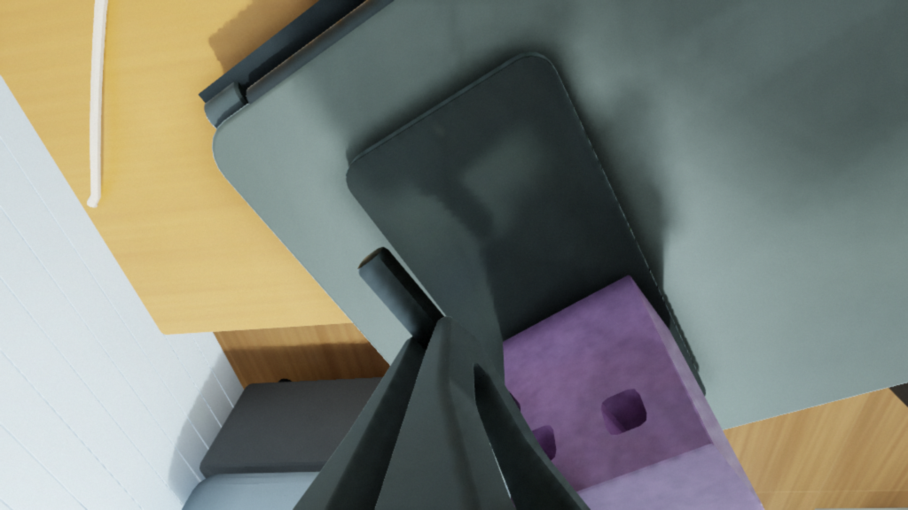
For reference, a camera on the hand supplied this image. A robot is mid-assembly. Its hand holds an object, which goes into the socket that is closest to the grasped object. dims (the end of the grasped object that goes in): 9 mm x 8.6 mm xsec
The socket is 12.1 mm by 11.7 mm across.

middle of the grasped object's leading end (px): [509, 418]
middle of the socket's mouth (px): [537, 446]
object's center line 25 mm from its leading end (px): [456, 357]
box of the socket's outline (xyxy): [520, 425, 556, 469]
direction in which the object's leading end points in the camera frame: [0.61, 0.76, 0.23]
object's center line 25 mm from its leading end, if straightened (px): [454, 367]
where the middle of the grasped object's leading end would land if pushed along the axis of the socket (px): [537, 445]

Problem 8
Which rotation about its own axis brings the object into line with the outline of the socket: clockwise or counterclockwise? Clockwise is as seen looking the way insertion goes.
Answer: clockwise

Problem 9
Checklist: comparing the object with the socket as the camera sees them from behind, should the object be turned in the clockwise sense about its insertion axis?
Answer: Yes

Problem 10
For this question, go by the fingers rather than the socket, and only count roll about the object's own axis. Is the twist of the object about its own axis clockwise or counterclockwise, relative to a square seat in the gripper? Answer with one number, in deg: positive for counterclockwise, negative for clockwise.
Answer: +1.0

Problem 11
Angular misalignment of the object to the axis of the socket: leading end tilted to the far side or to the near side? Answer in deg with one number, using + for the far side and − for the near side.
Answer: -7.7

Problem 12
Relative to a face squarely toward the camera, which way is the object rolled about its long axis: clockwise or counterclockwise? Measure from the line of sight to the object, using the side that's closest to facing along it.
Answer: clockwise
